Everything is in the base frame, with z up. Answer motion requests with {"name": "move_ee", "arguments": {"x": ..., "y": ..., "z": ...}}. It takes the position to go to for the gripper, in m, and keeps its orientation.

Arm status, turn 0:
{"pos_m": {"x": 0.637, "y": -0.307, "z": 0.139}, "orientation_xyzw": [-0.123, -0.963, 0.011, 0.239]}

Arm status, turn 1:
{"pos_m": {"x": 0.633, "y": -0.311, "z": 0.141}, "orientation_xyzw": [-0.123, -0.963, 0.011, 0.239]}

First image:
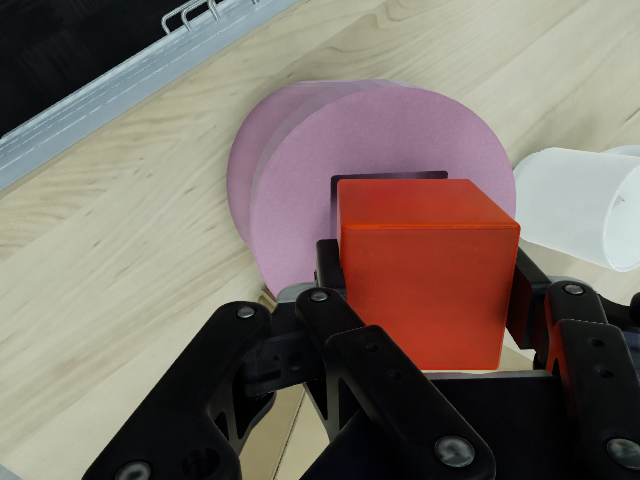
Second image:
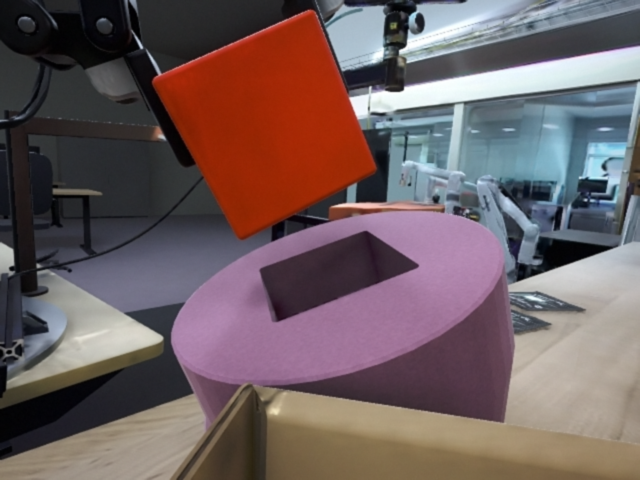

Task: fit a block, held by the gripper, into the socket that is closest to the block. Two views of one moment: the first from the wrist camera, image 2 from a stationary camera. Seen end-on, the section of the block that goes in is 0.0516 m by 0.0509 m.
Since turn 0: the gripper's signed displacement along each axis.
{"x": -0.004, "y": -0.004, "z": 0.002}

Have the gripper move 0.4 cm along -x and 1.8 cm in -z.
{"name": "move_ee", "arguments": {"x": 0.629, "y": -0.311, "z": 0.123}}
